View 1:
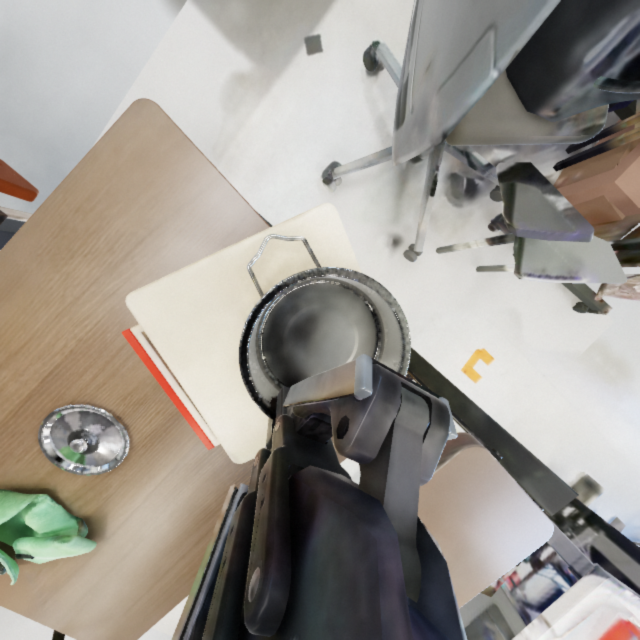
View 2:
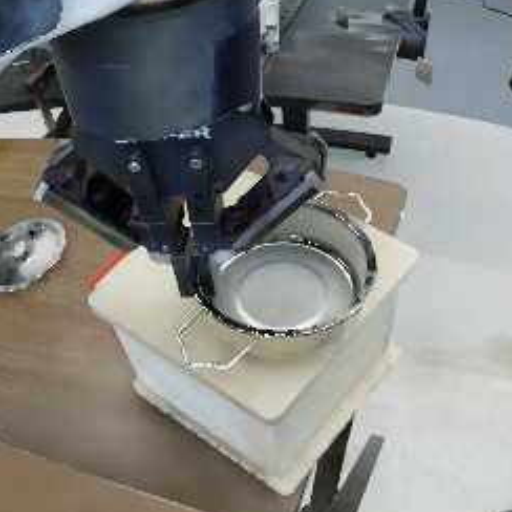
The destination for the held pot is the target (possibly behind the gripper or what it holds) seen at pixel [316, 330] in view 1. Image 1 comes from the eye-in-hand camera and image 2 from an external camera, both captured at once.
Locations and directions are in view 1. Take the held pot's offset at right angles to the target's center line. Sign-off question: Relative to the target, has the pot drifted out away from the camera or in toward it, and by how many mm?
Out away from the camera, 8 mm
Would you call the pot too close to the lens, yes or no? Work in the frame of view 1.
No
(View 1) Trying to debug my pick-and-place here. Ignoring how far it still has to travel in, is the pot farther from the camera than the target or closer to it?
Farther
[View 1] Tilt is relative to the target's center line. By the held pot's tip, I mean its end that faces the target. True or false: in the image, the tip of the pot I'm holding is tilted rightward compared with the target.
False
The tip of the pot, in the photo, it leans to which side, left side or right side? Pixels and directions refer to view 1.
left
